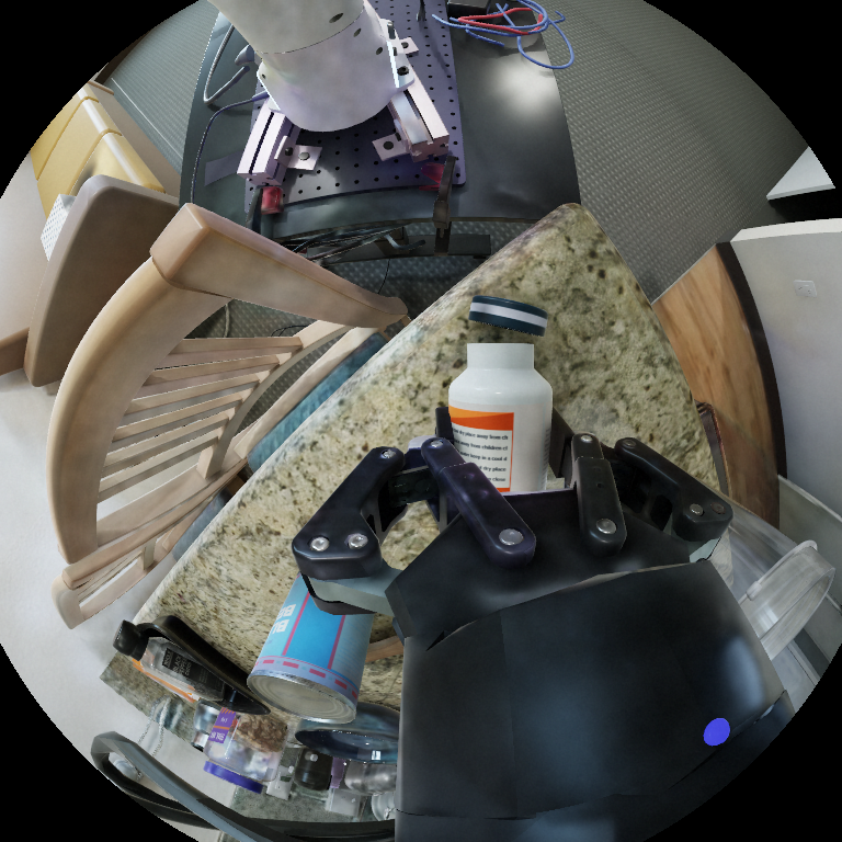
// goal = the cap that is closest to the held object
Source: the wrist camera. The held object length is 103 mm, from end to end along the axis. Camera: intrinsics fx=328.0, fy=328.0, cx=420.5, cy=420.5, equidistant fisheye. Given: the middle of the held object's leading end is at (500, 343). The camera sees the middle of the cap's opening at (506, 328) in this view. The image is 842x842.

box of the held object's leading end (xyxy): [467, 343, 533, 344]
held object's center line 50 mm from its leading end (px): (499, 446)
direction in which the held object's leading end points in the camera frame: [-0.03, -0.98, -0.21]
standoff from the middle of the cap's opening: 8 mm
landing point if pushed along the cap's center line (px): (504, 327)
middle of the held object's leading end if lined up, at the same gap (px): (502, 343)

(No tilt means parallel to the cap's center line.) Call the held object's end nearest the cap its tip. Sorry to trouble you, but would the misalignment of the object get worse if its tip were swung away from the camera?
Yes

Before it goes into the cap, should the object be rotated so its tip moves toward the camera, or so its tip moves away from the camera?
It should be rotated so its tip moves toward the camera.

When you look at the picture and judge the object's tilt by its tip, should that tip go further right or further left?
The tip should go further right.
